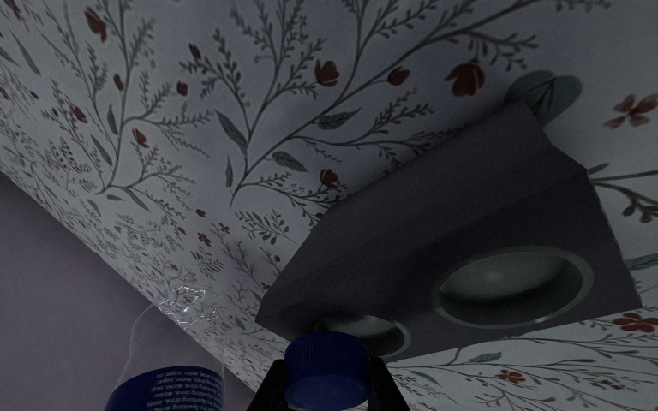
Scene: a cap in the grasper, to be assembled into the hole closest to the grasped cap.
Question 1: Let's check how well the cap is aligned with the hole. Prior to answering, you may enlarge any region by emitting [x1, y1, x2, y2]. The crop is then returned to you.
[160, 141, 430, 411]
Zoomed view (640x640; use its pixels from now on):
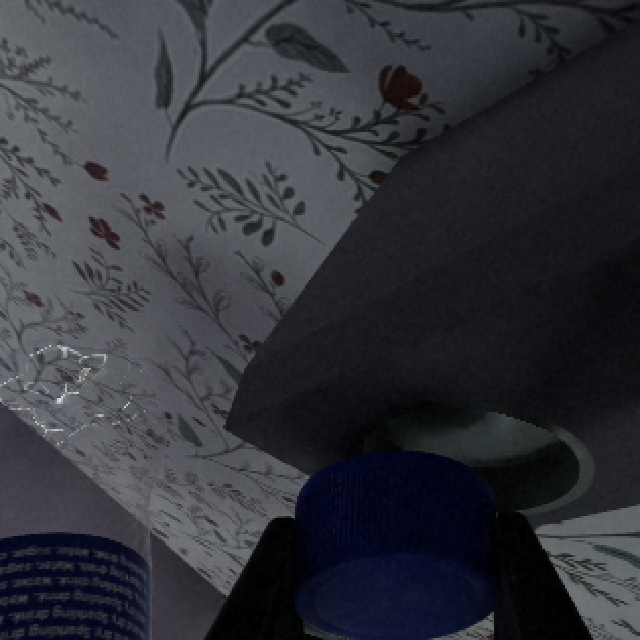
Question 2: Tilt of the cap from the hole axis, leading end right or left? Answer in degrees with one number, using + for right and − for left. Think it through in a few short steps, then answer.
Leading end at [394, 507]
10 mm back along its center line: [396, 582]
If it were straight, that would be at [386, 584]
The difference has a component of 10.1 px right
At about 7.21 px/mm, that's 10.1 / 7.21 = 1.4 mm
Its tail end leans asin(1.4 / 10) = 8° that way, so its leading end points left
So: -8
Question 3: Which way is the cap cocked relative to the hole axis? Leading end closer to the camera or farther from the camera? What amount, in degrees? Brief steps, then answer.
If it were straight, the cap would be seen about 69° from end-on
It's seen about 63° from end-on
Its tail end leans 69 - 63 = 6° closer to the camera, so its leading end points farther from the camera
So: farther, 6°
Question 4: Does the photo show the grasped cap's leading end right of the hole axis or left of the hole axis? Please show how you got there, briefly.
Leading end at [394, 507], hole at [468, 466]
Gap along the axis ≈ 7.1 mm
Pushed straight in, it lands at [400, 459]
Its miss has a component of 68.5 px left
Scale that way ≈ 6.24 px/mm
Offset = 68.5 / 6.24 = 11.0 mm
So: left
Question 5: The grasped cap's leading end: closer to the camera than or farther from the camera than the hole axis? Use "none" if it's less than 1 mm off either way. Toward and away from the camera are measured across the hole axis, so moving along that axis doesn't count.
none
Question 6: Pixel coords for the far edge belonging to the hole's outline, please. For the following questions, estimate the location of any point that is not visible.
[461, 510]
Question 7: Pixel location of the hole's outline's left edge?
[362, 453]
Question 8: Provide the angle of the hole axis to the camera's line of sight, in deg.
66°
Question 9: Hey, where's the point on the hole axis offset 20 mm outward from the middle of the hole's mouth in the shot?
[464, 620]
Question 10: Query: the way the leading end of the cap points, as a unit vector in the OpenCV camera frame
[-0.03, -0.53, 0.85]
